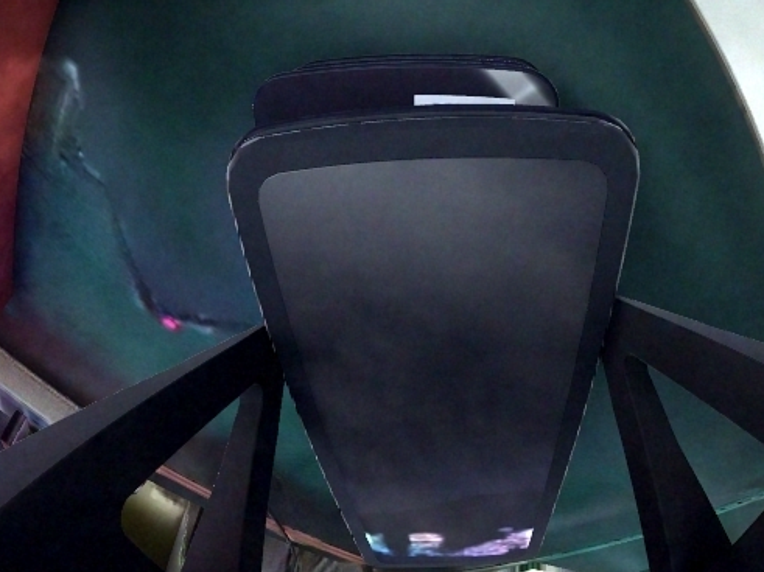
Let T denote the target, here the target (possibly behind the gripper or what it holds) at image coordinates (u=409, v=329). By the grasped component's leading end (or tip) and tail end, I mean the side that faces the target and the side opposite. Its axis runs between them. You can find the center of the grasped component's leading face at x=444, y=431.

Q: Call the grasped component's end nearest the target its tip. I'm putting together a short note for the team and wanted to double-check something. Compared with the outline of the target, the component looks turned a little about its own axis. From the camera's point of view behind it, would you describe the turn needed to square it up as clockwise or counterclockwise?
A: Clockwise
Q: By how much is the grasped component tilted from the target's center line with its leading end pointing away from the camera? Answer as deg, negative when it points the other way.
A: 8.0
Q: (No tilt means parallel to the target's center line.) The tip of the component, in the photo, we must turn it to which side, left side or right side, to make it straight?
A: right
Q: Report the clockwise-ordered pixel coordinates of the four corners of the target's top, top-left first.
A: x=243, y=79, x=566, y=71, x=500, y=460, x=345, y=447
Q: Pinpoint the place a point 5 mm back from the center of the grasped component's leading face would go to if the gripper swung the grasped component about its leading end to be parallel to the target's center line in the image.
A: x=442, y=446
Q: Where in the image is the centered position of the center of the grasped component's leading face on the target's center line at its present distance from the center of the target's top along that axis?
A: x=390, y=422
